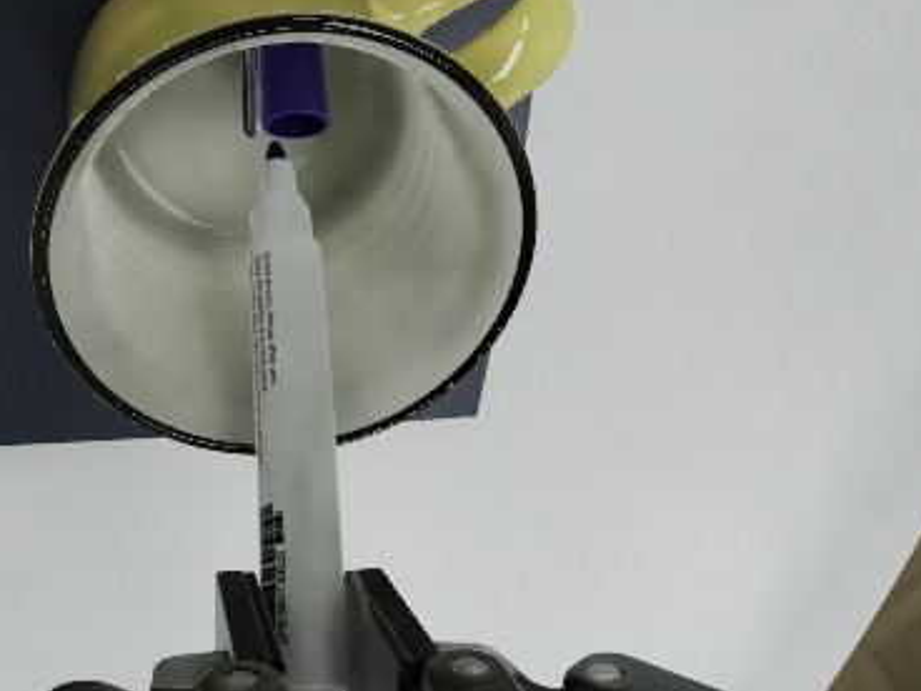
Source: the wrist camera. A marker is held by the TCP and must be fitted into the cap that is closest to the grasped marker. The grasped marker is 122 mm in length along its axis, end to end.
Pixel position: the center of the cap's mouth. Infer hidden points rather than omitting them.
(296, 125)
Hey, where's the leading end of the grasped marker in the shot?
(274, 141)
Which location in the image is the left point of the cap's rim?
(266, 127)
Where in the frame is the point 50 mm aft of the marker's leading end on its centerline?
(290, 346)
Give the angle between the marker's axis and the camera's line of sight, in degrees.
51.6°
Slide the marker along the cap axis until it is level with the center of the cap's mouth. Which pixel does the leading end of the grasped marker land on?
(273, 121)
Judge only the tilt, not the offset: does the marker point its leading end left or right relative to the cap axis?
Left
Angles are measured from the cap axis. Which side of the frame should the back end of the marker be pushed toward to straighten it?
Left
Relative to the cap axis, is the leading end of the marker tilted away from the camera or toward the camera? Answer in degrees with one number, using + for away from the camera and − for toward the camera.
+14.8
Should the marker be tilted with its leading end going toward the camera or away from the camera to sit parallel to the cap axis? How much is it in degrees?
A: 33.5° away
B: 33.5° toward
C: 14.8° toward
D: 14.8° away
C
